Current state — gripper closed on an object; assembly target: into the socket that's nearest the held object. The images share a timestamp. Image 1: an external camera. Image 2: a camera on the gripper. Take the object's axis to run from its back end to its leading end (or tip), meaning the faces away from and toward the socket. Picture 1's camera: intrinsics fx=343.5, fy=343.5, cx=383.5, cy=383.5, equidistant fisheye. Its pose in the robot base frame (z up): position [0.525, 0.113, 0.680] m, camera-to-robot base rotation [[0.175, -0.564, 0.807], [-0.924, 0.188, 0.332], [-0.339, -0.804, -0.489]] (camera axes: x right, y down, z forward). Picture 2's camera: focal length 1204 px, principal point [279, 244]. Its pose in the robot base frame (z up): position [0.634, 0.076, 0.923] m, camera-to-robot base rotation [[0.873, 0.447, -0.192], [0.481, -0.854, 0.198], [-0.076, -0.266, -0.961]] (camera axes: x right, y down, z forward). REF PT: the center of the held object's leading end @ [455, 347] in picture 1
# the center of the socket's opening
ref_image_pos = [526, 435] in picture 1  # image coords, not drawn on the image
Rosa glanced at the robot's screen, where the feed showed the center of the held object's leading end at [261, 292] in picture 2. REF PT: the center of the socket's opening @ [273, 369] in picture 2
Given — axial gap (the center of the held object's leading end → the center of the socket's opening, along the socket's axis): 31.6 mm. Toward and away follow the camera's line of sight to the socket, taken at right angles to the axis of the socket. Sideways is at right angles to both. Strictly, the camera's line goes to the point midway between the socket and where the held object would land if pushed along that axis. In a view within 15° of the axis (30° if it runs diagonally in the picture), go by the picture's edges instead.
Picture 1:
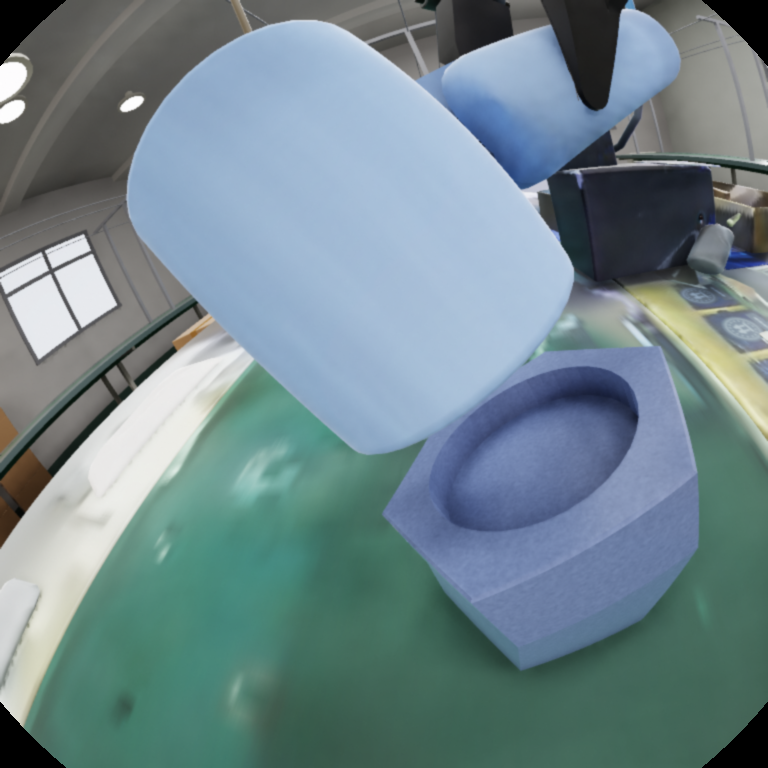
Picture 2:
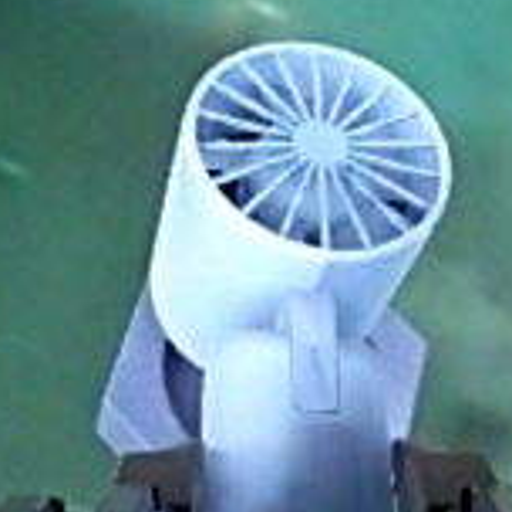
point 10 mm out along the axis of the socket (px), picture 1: [509, 403]
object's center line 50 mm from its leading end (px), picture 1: [269, 156]
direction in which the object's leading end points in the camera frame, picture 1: [0.68, 0.70, 0.21]
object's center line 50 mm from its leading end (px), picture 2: [314, 159]
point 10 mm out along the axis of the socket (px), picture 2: [281, 355]
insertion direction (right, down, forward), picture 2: [-0.20, 0.44, 0.88]
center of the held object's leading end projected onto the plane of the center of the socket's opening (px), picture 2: [237, 342]
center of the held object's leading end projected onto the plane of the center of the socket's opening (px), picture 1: [525, 466]
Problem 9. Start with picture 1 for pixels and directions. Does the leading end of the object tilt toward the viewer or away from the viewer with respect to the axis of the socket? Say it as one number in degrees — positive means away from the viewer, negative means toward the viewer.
+1
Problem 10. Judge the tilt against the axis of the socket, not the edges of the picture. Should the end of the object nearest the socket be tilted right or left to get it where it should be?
left
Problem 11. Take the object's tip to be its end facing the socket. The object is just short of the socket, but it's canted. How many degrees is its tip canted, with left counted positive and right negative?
-8°
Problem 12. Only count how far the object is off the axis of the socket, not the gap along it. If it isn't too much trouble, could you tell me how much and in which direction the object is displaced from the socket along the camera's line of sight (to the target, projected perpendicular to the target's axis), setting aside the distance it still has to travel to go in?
11 mm toward the camera
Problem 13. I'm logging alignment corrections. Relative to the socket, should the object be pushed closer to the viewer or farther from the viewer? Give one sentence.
It should be pushed farther from the viewer.
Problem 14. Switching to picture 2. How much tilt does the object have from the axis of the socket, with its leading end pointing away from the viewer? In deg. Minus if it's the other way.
-8
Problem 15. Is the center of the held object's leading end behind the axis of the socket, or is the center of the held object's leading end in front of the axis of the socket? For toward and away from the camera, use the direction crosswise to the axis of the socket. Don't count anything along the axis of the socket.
behind
